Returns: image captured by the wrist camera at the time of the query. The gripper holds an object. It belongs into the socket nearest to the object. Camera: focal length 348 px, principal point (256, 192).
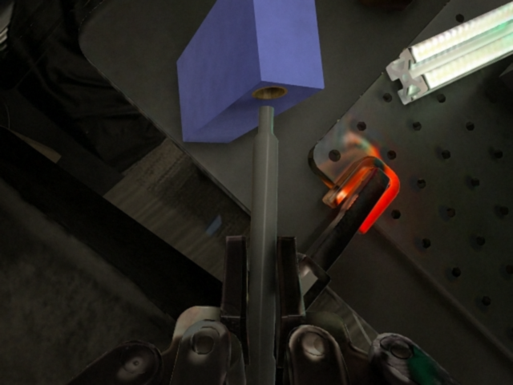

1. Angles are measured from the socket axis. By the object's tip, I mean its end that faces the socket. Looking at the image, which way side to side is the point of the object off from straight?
Right

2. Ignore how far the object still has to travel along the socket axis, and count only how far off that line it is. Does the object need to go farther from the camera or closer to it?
Closer to the camera, by 4 mm.

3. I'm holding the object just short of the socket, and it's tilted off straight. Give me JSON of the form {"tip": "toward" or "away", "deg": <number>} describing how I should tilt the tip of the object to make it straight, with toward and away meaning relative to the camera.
{"tip": "toward", "deg": 2}

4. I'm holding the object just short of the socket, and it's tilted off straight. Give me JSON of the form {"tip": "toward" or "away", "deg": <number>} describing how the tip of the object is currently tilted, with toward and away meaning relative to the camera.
{"tip": "away", "deg": 2}

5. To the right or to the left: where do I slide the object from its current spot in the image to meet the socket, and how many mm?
To the right, 2 mm

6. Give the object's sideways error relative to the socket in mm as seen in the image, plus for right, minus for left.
-2 mm
